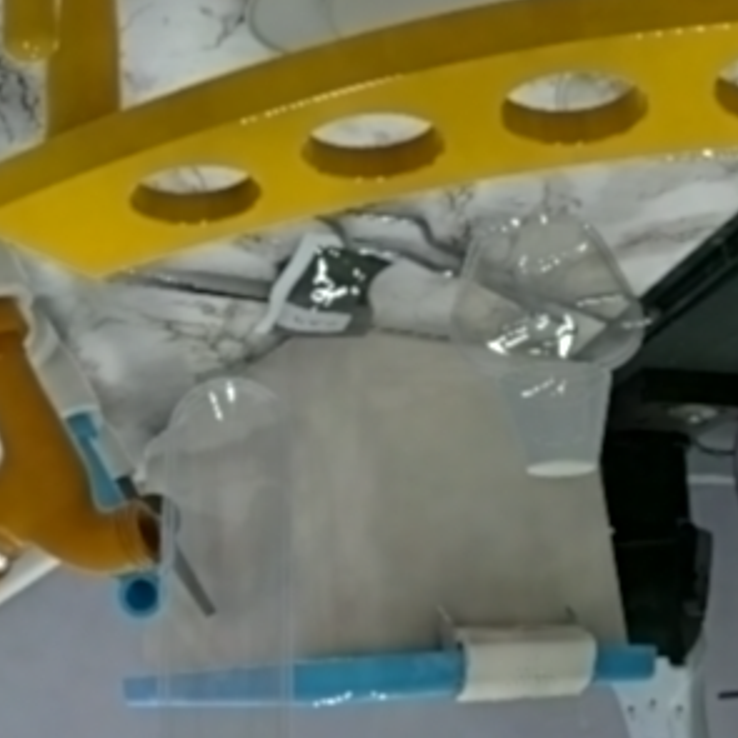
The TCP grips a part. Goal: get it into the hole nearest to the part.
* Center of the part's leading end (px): (231, 384)
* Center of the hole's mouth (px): (195, 197)
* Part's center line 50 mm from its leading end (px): (224, 690)
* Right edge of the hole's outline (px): (261, 193)
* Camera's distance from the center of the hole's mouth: 18.3 cm
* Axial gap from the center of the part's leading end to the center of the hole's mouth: 36 mm
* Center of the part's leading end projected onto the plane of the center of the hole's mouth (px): (218, 187)
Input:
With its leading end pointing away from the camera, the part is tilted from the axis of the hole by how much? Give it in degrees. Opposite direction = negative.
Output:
+11.8
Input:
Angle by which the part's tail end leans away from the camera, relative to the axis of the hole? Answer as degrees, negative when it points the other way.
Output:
-11.8
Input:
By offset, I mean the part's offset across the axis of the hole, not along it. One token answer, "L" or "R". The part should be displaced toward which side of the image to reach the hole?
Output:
L
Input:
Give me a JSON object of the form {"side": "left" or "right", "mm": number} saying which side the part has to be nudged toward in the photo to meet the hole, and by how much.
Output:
{"side": "left", "mm": 4}
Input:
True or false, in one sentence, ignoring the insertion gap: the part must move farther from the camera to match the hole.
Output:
True, it must move farther from the camera.
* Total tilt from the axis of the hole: 12.7°
